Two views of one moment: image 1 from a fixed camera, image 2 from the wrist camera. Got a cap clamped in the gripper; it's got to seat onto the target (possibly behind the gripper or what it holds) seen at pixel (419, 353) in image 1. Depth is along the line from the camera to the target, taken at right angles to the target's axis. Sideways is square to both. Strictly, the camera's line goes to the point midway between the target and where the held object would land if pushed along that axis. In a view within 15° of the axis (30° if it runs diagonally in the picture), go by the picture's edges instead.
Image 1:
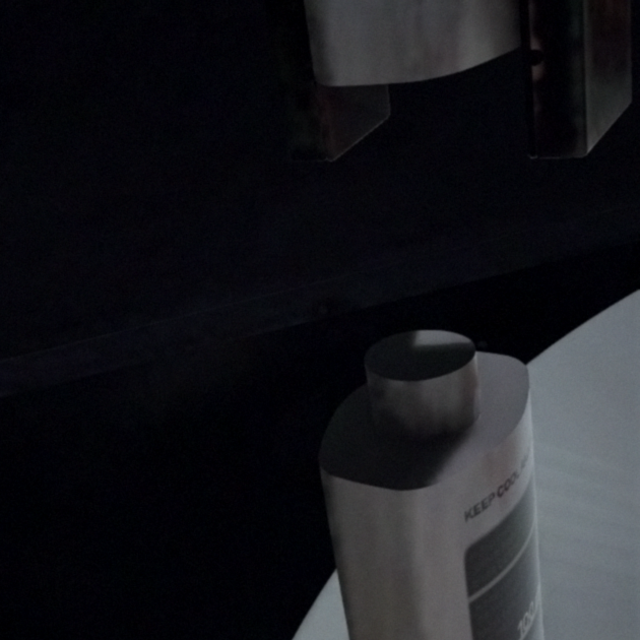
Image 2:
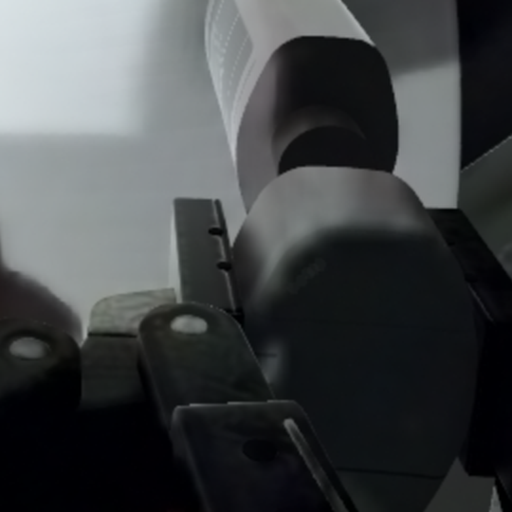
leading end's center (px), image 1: [448, 34]
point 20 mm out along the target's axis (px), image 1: [407, 243]
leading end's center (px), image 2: [324, 315]
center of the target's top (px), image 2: [327, 171]
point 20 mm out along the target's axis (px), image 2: [347, 216]
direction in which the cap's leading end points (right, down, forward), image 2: [0.04, -0.31, 0.95]
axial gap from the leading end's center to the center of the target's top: 51 mm
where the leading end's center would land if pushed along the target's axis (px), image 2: [278, 176]
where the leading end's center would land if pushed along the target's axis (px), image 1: [474, 355]
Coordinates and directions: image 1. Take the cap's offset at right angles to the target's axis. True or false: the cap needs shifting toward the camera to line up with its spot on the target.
False
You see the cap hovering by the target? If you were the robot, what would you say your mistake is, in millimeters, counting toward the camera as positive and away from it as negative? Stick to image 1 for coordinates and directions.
+2 mm
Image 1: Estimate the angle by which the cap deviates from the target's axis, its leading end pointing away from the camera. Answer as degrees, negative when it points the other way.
0
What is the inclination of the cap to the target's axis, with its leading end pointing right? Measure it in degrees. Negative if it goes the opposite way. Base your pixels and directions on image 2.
0
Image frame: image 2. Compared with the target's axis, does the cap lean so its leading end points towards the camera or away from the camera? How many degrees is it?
0°
